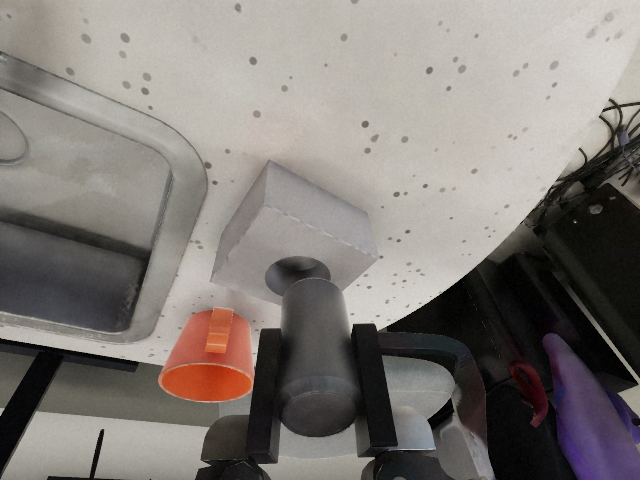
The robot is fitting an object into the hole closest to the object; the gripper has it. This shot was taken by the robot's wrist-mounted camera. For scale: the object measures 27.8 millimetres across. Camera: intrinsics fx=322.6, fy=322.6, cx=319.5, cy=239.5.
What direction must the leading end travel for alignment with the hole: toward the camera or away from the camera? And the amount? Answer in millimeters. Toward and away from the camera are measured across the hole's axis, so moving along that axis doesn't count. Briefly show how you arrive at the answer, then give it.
Leading end at [313, 298], hole at [298, 278]
Gap along the axis ≈ 10.2 mm
Pushed straight in, it lands at [312, 280]
Its miss has a component of 2.6 px away from the camera
Scale that way ≈ 1.38 px/mm
Offset = 2.6 / 1.38 = 1.9 mm
Final answer: 1.9 mm toward
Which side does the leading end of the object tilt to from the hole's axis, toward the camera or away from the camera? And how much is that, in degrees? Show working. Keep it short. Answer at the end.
If it were straight, the object would be seen about 54° from end-on
It's seen about 39° from end-on
Its rear end leans 54 - 39 = 15° toward the camera, so its leading end points away from the camera
Final answer: 15 deg away
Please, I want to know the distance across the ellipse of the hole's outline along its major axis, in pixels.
66
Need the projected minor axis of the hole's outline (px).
43
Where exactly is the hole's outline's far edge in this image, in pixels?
[299, 298]
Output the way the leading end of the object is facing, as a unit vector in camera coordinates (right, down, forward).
[-0.05, -0.48, 0.88]
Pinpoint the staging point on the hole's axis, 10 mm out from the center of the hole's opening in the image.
[298, 296]
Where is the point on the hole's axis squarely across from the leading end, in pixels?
[298, 296]
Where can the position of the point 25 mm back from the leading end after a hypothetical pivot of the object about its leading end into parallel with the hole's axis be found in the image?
[315, 351]
